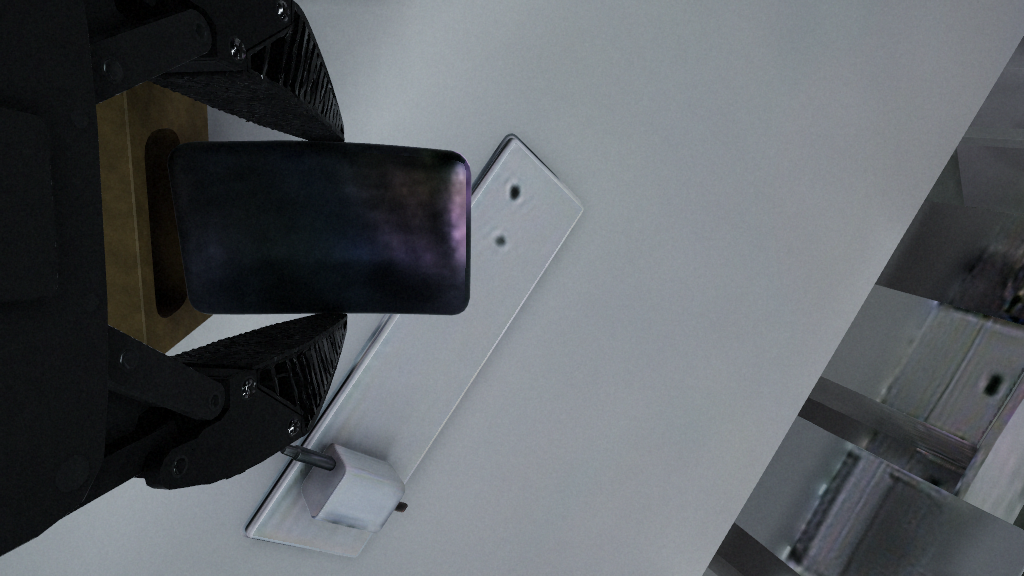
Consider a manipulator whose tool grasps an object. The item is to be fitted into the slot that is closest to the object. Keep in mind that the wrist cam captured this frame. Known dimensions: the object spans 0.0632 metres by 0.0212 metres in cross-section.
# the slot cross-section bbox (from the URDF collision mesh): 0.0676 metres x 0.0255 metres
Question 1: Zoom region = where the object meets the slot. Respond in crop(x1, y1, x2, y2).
crop(100, 10, 560, 470)
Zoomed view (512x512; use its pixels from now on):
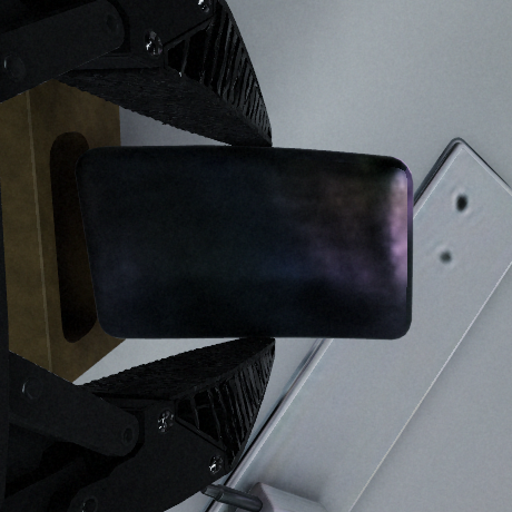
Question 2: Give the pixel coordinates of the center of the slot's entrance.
(76, 239)
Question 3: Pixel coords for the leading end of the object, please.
(91, 241)
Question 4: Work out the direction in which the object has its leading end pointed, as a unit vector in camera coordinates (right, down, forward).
[-1.00, -0.02, -0.07]
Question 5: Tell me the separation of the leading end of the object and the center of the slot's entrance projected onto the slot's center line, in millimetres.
4.5 mm
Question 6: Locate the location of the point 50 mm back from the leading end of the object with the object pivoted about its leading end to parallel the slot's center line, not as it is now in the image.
(250, 255)
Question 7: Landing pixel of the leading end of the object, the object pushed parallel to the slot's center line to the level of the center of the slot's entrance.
(76, 240)
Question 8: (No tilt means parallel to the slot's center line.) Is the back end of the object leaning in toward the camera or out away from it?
toward
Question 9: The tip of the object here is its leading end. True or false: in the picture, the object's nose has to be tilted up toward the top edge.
True
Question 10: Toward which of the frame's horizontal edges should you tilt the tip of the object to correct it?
Toward the top edge
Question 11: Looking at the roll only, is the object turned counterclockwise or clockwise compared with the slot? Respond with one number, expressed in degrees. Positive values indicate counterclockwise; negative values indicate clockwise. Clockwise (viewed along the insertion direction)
-1
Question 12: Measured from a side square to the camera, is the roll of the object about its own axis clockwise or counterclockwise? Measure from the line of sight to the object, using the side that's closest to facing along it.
Counterclockwise
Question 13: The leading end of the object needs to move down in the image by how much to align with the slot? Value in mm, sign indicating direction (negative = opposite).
-0.3
